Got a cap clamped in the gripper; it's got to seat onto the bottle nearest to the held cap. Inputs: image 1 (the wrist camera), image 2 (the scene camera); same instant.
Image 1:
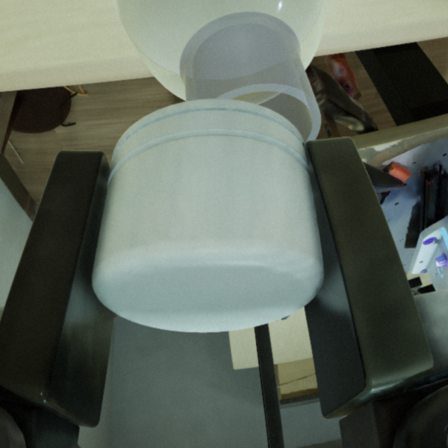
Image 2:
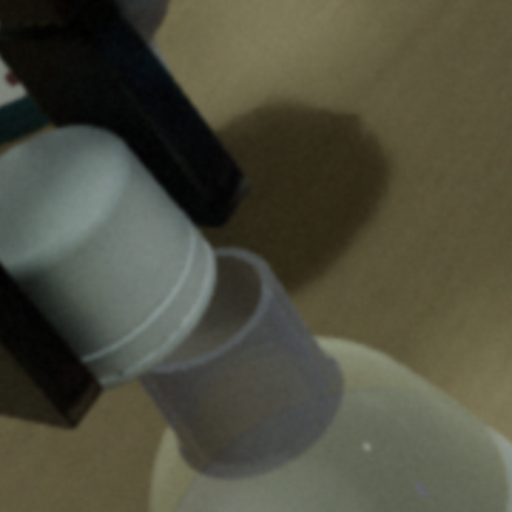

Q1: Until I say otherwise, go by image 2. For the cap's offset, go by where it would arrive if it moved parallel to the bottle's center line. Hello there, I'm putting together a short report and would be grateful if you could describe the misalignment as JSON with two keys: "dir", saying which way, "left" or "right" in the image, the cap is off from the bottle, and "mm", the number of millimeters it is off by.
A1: {"dir": "left", "mm": 9}

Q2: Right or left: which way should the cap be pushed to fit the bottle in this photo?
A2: It should be pushed to the right.

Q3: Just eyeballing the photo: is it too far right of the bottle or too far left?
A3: It's too far left.

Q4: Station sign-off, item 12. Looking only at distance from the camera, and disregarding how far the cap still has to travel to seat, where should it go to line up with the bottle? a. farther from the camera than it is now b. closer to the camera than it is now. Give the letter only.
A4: a

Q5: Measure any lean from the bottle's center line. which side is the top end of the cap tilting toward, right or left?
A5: left

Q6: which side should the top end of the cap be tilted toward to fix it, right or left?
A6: right
